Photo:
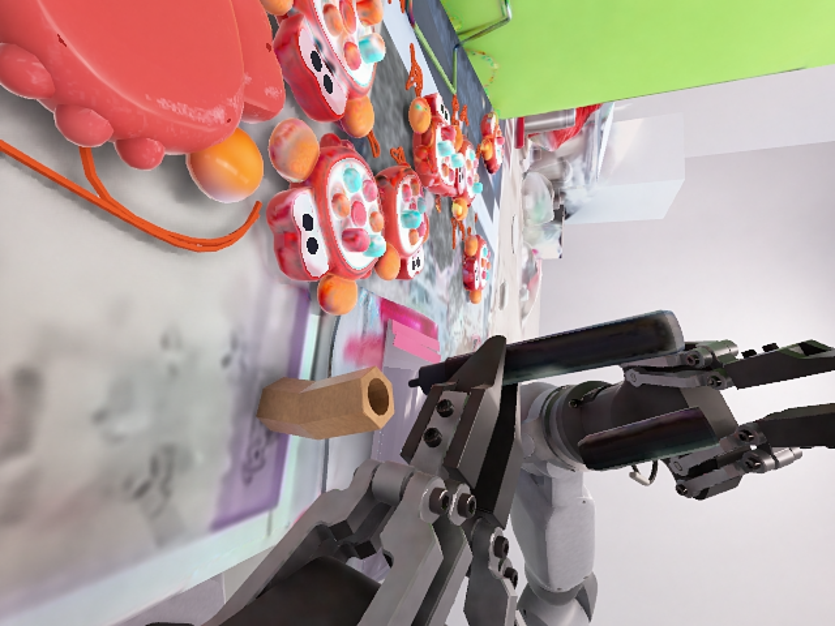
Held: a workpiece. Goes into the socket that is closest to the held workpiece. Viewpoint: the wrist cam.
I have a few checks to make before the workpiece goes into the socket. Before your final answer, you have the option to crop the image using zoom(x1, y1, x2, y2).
zoom(300, 260, 580, 540)
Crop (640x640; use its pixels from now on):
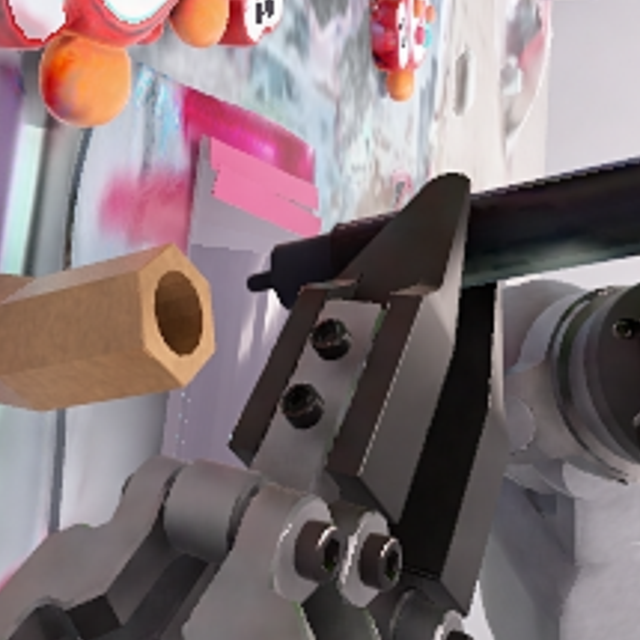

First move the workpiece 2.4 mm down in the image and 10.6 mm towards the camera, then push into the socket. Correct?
No. That move goes the wrong way. Move the workpiece 2.4 mm down in the image and 10.6 mm away from the camera. Then guide it straight in.
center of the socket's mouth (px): [179, 312]
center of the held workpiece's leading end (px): [247, 285]
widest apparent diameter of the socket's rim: 87 px
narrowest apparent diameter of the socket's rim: 47 px
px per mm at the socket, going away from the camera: 2.6
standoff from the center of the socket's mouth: 23.4 mm
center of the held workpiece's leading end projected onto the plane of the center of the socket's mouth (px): [149, 307]
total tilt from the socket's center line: 1 degree
